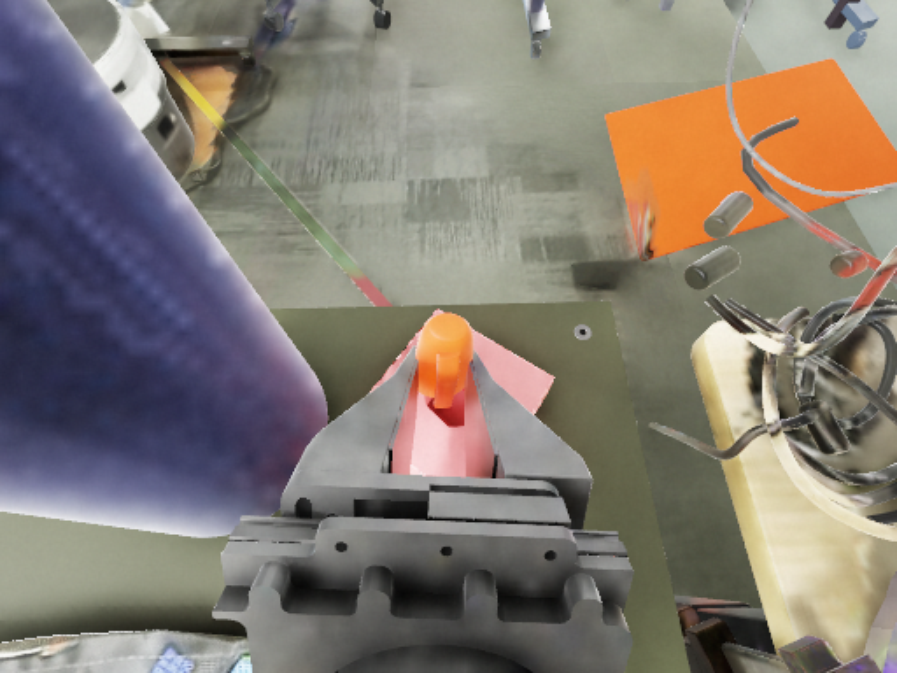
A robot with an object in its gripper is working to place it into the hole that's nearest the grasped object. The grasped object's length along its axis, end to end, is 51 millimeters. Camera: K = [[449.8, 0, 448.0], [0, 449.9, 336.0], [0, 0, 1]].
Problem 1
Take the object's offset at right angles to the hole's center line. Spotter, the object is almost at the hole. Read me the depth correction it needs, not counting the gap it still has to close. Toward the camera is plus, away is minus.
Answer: +5.1 mm

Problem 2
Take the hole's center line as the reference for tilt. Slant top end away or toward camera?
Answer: away

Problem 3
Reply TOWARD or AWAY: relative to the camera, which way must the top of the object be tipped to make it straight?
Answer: AWAY

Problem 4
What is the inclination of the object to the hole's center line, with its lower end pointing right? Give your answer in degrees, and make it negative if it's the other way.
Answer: -5

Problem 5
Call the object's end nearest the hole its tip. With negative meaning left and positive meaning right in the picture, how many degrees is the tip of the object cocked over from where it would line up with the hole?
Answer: -5°
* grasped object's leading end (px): (440, 382)
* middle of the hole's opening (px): (454, 398)
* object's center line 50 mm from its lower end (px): (448, 329)
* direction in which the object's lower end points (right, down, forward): [-0.07, 0.43, 0.90]
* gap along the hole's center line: 6.8 mm
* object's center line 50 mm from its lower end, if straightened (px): (435, 324)
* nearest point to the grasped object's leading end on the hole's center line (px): (453, 392)
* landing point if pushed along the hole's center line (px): (441, 387)
